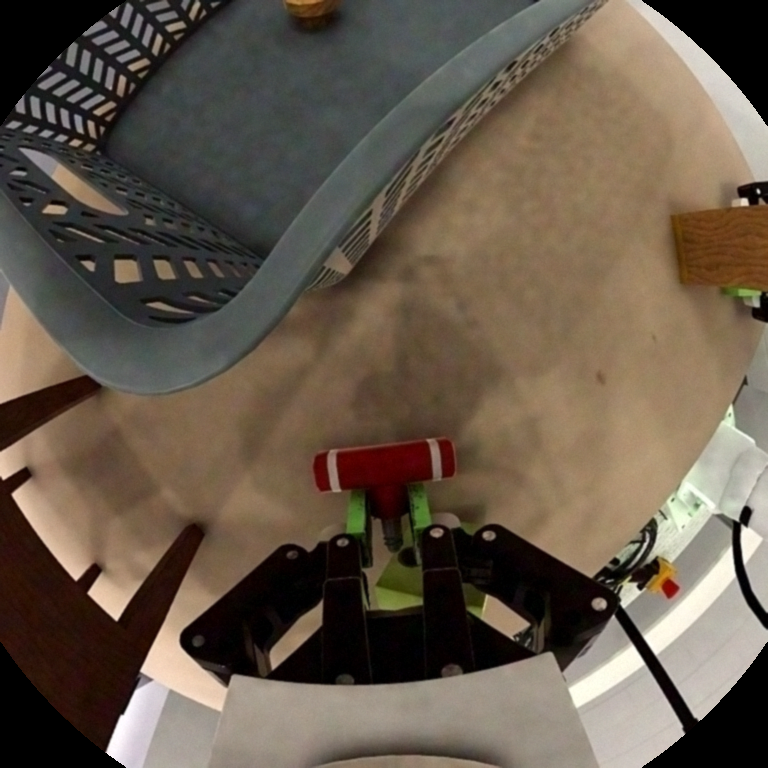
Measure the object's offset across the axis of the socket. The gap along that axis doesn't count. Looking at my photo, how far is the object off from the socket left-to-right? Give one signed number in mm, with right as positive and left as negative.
-9 mm

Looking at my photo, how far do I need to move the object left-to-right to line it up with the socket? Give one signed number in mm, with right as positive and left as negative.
+9 mm

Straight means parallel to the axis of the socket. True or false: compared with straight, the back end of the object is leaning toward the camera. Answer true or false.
false

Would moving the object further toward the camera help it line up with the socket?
No

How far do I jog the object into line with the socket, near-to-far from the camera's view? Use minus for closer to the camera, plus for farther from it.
+6 mm
